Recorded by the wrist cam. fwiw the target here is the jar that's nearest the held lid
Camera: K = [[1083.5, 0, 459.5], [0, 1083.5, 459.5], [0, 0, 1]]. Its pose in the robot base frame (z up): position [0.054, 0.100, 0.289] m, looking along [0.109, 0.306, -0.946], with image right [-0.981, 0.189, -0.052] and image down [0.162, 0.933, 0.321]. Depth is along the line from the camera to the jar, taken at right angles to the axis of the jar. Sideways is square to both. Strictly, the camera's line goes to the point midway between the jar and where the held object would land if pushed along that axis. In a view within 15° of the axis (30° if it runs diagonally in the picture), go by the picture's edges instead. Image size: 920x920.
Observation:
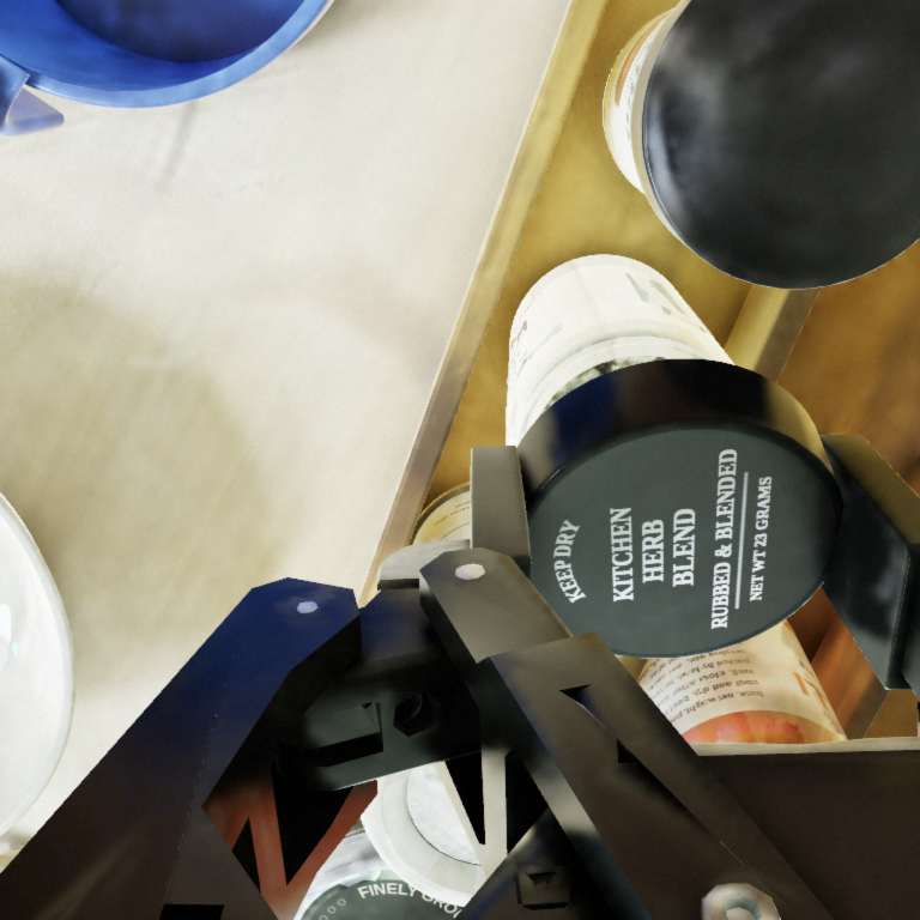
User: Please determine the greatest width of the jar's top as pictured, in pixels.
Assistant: 252
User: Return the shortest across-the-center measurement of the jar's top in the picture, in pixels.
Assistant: 233
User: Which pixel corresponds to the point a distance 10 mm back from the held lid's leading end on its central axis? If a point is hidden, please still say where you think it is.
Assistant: [672, 532]
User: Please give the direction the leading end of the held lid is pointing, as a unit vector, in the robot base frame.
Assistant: [0.00, -0.36, -0.93]
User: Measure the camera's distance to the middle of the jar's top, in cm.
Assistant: 19.3 cm
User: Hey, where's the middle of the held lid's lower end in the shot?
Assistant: [661, 488]
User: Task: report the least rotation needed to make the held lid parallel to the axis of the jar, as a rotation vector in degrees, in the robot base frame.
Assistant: [21, 0, 0]
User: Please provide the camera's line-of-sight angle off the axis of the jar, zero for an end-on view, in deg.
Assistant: 20.0
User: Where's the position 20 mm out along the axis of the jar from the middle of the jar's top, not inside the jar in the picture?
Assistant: [652, 508]
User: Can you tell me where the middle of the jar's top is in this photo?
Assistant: [639, 466]
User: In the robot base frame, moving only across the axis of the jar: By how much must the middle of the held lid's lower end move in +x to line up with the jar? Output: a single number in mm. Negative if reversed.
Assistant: +2
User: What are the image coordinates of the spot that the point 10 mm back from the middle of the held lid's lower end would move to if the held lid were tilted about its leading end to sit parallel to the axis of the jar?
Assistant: [670, 512]
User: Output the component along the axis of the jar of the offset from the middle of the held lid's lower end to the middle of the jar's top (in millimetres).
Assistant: 22
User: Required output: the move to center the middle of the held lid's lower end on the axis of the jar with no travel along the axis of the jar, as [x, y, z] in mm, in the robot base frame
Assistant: [1.8, 3.6, 0.0]
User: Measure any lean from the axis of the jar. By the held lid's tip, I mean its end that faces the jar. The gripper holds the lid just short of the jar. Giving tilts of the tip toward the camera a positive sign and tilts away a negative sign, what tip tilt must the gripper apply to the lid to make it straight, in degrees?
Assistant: -20.7°
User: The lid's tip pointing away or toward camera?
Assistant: toward
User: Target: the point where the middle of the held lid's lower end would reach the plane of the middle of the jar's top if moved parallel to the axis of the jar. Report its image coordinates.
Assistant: [646, 445]
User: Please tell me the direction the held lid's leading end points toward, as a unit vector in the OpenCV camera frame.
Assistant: [-0.02, -0.63, 0.77]
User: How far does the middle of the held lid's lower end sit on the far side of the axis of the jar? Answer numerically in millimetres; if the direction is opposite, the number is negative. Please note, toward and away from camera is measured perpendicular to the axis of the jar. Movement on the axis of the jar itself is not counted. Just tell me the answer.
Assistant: -3
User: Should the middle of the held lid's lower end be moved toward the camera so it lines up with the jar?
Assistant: No
